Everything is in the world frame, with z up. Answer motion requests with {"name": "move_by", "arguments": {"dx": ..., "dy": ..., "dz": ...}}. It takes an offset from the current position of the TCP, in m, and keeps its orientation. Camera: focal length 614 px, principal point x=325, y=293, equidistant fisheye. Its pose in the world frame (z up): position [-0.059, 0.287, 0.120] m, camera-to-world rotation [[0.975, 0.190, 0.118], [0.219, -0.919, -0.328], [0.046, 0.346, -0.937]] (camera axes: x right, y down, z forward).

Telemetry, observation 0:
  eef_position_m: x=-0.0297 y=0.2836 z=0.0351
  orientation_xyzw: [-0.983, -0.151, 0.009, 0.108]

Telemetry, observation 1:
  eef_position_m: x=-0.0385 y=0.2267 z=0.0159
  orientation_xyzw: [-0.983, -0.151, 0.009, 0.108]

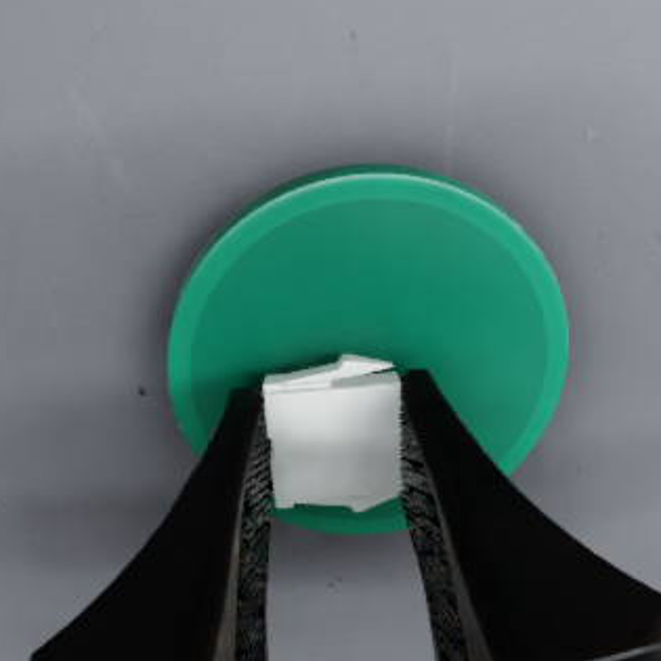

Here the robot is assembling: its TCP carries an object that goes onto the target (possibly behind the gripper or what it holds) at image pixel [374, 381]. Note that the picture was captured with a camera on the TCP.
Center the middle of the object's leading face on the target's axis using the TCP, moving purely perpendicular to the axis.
{"name": "move_by", "arguments": {"dx": 0.0065, "dy": 0.0090, "dz": 0.0000}}
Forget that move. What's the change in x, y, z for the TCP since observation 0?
x=-0.0088 y=-0.0569 z=-0.0192
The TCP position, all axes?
x=-0.0385 y=0.2267 z=0.0159
